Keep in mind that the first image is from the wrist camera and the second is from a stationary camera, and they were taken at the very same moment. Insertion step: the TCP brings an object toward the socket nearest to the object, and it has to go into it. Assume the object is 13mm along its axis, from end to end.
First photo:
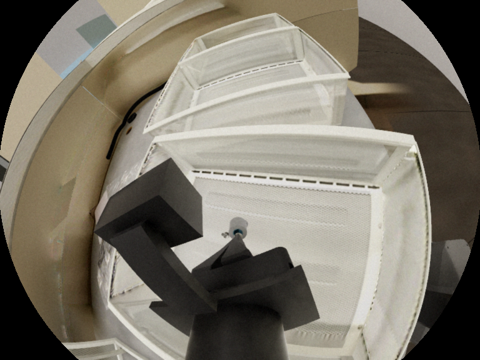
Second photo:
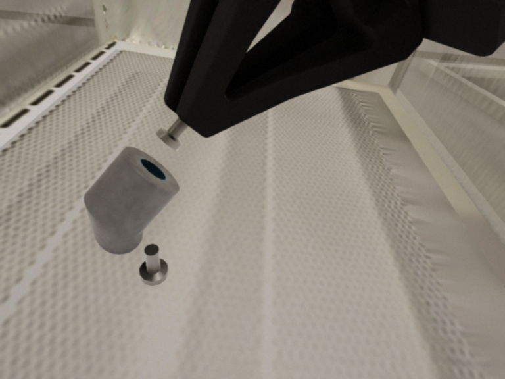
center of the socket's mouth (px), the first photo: (237, 233)
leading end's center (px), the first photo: (238, 236)
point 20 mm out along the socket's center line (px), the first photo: (237, 242)
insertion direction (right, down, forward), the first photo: [0.00, -0.26, 0.97]
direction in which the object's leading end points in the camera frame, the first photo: [0.00, -0.25, 0.97]
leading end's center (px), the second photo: (166, 141)
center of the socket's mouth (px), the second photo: (153, 169)
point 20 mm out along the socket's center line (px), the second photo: (192, 125)
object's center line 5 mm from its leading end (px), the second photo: (176, 130)
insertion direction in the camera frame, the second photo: [-0.69, 0.71, 0.13]
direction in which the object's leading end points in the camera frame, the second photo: [-0.68, 0.72, 0.14]
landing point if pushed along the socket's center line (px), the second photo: (147, 163)
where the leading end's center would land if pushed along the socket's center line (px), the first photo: (238, 231)

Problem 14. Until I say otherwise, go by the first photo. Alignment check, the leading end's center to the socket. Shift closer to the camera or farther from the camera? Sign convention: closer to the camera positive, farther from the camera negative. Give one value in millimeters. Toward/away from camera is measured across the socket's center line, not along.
-2.7

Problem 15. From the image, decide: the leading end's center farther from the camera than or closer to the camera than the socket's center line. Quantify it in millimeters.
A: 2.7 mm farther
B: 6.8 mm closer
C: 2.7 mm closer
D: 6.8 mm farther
C
